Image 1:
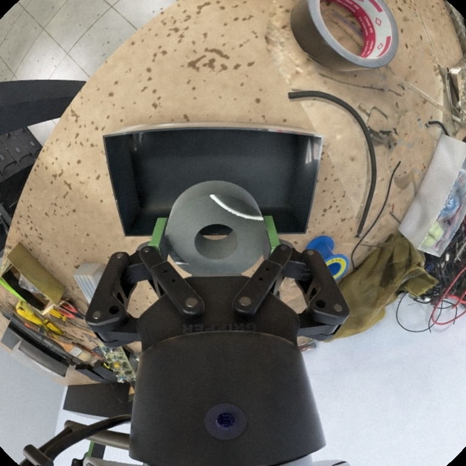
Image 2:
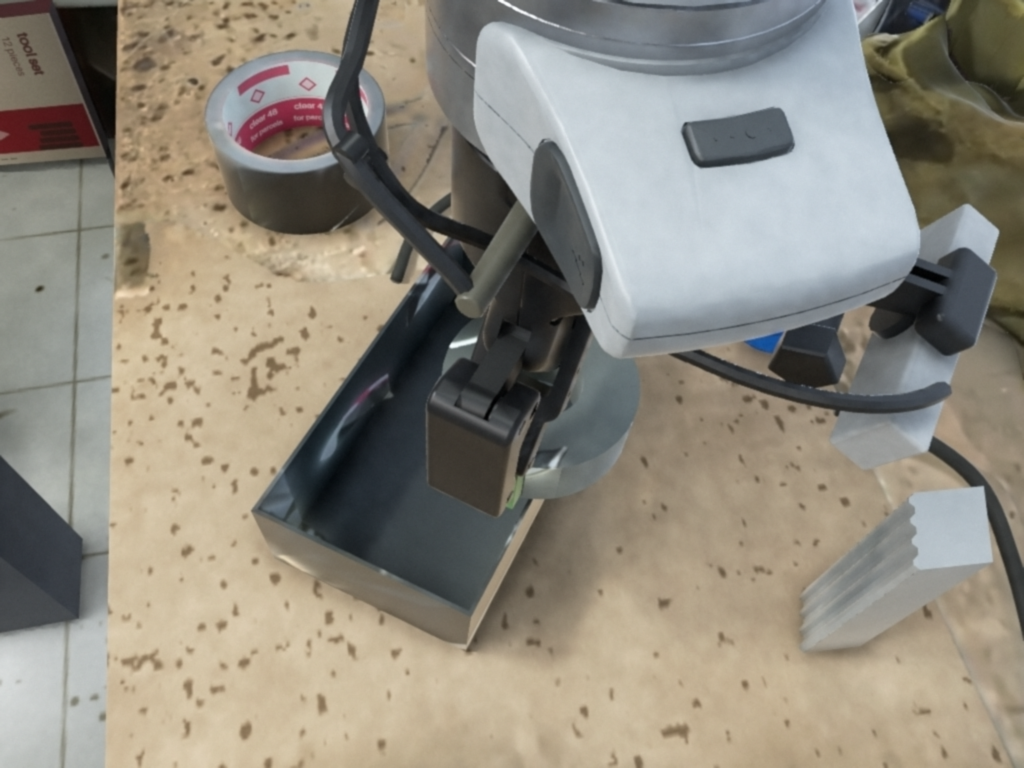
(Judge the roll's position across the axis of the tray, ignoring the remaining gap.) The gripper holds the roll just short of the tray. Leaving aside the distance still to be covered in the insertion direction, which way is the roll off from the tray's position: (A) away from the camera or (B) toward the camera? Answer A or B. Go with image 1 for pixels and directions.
A
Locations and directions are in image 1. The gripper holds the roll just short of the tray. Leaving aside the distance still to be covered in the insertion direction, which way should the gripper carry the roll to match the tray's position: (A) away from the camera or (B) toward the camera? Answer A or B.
B
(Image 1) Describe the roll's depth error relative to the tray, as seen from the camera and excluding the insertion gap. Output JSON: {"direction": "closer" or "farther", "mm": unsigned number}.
{"direction": "farther", "mm": 33.1}
